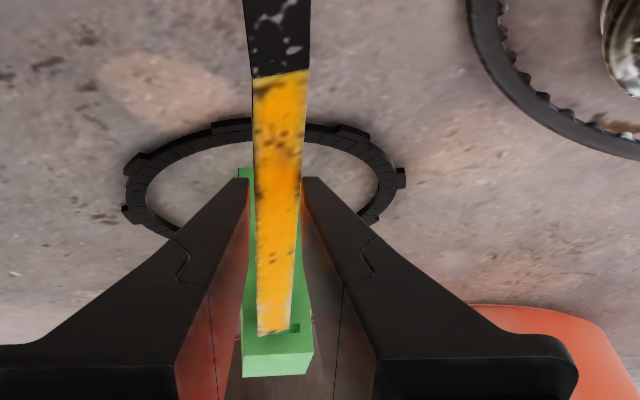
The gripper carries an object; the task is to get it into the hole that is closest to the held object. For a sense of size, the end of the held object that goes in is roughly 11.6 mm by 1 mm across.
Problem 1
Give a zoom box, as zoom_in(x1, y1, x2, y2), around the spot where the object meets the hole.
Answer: zoom_in(230, 280, 330, 380)
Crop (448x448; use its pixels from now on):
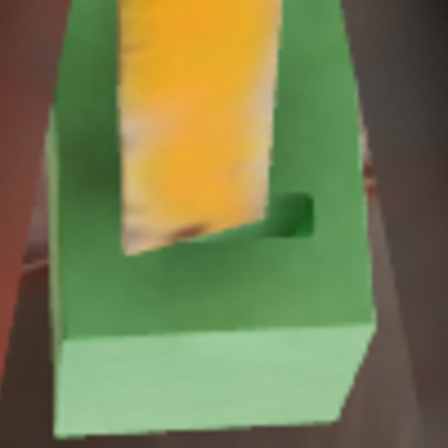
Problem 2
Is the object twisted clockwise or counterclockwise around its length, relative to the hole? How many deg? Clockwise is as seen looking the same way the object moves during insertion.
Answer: Counterclockwise, 12 degrees
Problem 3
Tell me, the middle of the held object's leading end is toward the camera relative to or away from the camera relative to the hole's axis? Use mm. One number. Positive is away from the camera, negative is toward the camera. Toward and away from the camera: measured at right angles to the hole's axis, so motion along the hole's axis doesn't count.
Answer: -4
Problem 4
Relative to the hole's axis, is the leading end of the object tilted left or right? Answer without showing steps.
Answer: Right
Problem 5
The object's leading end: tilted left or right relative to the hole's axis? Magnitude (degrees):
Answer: Right, 4 degrees
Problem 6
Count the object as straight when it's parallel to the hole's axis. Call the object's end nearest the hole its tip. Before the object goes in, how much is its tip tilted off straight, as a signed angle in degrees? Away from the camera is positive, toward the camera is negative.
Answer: -4°
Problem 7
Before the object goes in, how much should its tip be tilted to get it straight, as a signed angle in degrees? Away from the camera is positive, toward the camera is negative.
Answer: +4°
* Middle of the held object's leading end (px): [194, 232]
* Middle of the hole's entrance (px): [227, 218]
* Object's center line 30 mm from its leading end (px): [195, 81]
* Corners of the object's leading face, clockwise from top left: [122, 245], [262, 208], [265, 220], [125, 257]
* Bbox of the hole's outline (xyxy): [139, 193, 315, 243]
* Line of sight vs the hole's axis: 17 degrees
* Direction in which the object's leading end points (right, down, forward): [-0.06, 0.52, 0.85]
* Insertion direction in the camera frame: [-0.12, 0.45, 0.88]
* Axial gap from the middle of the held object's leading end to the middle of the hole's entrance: 6 mm
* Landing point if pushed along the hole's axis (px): [190, 254]
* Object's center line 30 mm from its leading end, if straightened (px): [217, 111]
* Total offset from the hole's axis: 4 mm
